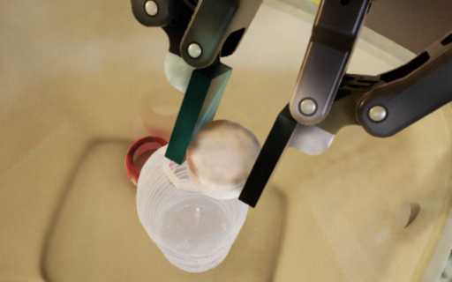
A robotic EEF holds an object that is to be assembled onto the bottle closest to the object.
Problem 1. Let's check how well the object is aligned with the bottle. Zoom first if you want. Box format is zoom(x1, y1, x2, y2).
zoom(130, 50, 330, 250)
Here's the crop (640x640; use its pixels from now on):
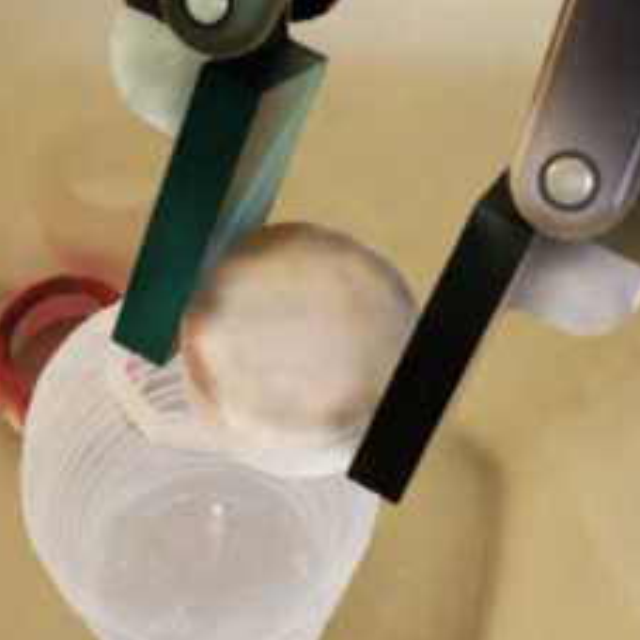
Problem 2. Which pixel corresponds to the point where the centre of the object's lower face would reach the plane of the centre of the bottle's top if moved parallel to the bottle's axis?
(295, 381)
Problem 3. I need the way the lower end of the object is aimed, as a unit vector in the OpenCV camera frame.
[-0.06, 0.46, 0.88]
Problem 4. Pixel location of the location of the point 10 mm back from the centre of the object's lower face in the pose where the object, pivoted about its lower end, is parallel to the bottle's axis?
(301, 342)
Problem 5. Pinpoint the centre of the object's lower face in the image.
(296, 371)
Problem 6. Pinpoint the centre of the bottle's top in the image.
(193, 344)
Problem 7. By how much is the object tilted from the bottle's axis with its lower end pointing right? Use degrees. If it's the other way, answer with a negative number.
0.4
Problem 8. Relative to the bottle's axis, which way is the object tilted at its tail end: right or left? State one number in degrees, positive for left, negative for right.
0.4
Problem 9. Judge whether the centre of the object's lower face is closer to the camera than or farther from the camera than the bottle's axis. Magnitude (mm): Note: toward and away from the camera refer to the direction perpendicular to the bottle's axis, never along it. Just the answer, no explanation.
closer, 4 mm
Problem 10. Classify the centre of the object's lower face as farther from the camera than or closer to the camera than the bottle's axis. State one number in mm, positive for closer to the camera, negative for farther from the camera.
4
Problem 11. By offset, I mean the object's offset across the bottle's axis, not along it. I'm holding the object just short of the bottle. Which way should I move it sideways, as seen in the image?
Left.
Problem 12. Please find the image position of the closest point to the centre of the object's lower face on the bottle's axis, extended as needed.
(193, 333)
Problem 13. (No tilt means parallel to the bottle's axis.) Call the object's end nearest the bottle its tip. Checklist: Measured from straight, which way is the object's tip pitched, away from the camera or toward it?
The tip is pitched 3.9° toward the camera.
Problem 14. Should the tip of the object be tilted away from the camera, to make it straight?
Yes
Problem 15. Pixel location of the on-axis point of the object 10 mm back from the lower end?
(301, 337)
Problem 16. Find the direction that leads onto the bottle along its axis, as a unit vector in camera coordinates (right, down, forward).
[-0.06, 0.40, 0.91]
